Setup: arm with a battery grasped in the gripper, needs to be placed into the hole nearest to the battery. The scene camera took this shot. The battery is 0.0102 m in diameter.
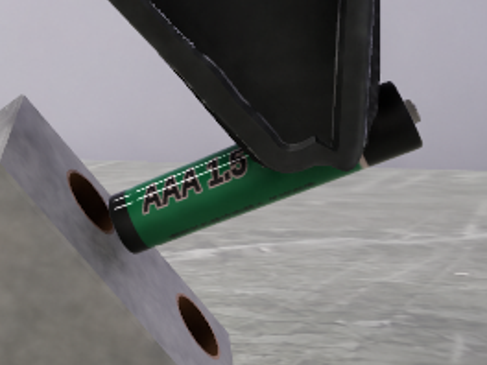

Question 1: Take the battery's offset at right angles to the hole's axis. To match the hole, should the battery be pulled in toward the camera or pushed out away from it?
Pushed out

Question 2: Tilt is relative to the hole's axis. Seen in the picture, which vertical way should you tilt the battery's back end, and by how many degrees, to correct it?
Up, 9.8°

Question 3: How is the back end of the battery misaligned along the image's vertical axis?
Tilted down

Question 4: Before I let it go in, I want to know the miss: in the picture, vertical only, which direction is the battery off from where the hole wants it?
Down

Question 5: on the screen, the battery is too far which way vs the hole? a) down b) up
a
